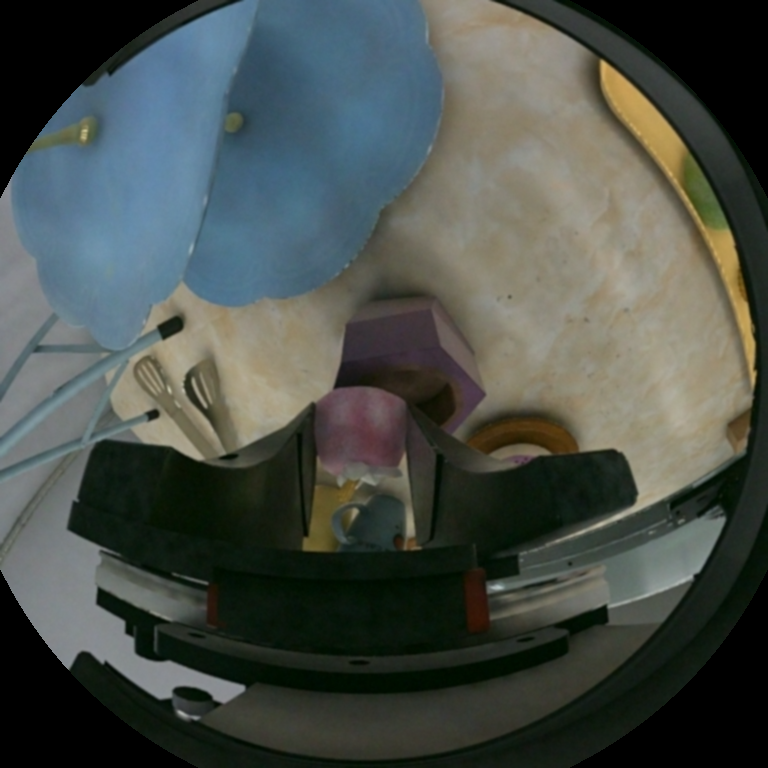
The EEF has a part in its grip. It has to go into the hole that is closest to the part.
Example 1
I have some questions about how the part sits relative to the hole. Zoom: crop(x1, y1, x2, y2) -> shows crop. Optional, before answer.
crop(210, 260, 570, 620)
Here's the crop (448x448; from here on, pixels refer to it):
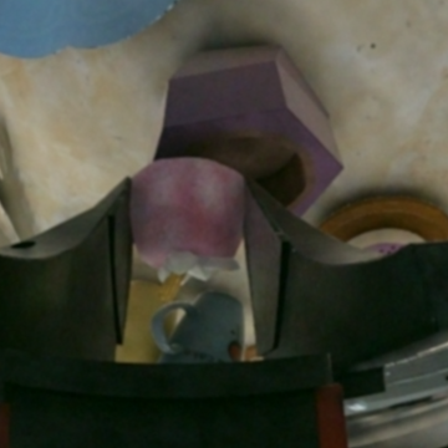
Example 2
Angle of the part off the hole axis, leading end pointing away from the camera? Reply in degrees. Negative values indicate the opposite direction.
-6
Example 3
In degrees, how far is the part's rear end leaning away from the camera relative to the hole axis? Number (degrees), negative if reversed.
6
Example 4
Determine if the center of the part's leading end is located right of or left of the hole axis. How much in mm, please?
left, 24 mm
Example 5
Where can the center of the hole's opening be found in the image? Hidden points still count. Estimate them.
(241, 184)
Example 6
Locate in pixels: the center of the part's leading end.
(188, 191)
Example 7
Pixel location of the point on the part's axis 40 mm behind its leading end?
(186, 279)
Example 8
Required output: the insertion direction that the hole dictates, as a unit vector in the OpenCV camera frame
[-0.02, -0.74, 0.67]
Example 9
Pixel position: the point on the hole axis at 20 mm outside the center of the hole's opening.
(244, 222)
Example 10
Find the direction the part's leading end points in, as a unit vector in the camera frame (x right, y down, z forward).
[-0.02, -0.80, 0.59]
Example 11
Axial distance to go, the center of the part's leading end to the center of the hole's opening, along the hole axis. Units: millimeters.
4 mm
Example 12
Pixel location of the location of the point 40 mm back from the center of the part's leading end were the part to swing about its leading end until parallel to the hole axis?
(185, 275)
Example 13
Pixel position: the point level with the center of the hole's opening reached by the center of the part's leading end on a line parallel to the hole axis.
(188, 184)
